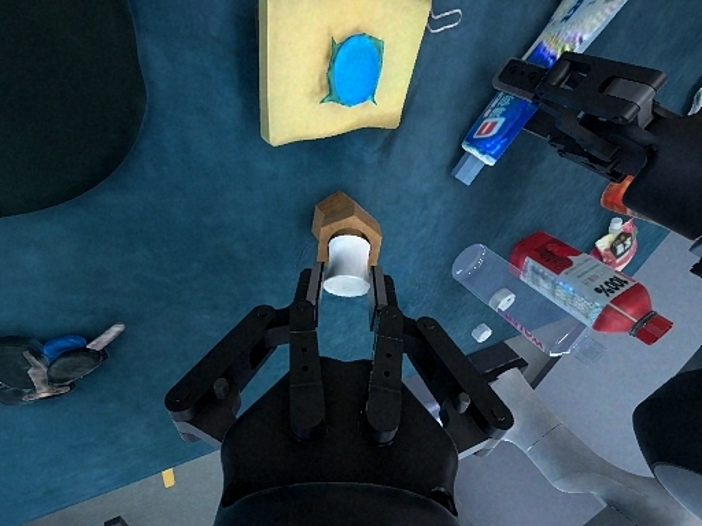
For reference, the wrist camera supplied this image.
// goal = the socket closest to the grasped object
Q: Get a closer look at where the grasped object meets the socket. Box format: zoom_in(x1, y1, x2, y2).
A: zoom_in(280, 160, 420, 300)
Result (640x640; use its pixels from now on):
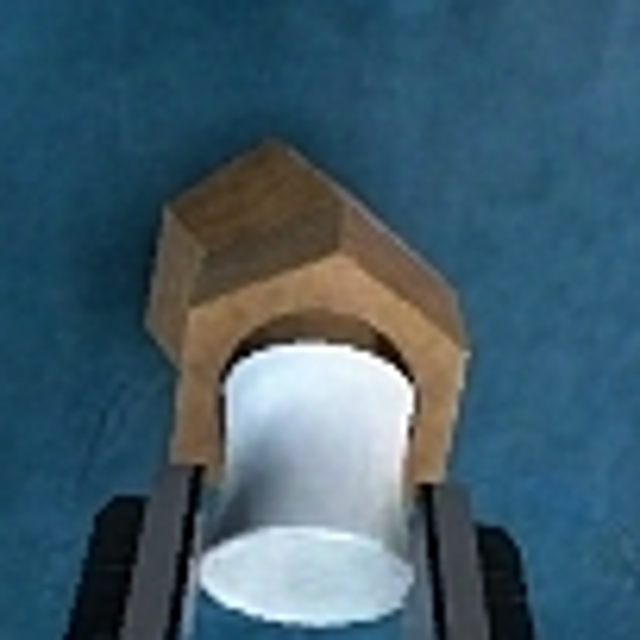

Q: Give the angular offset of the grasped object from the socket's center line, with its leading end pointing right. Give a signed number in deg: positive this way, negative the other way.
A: +1

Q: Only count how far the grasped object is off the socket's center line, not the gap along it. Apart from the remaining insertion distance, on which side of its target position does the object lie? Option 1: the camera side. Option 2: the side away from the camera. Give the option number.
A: 1

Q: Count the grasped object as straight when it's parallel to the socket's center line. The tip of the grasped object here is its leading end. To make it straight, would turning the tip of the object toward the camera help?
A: No

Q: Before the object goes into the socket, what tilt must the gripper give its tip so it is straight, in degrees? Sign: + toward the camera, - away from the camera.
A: -37°

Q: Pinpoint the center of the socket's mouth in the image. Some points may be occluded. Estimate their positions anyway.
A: [316, 406]

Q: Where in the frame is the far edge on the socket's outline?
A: [311, 496]

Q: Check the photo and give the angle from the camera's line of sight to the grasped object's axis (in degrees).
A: 58

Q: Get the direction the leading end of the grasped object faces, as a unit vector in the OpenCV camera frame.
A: [0.05, -0.88, 0.48]

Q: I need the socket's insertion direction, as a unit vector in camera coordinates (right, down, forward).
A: [0.01, -0.41, 0.91]

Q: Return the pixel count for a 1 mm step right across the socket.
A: 6.3

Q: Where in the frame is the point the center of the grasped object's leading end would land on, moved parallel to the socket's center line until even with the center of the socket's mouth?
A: [320, 375]

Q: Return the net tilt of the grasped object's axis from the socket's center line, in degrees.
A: 37
